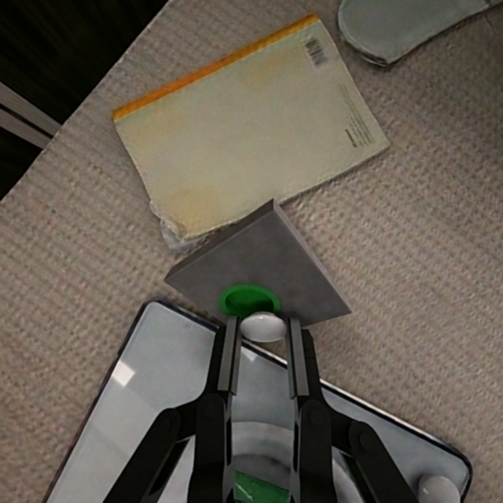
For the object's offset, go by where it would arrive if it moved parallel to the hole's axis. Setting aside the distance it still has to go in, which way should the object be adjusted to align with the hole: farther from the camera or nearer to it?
Nearer

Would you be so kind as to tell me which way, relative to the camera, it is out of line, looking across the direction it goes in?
Away from the camera

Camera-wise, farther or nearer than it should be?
Farther

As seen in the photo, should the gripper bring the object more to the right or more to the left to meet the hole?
It should bring it more to the left.
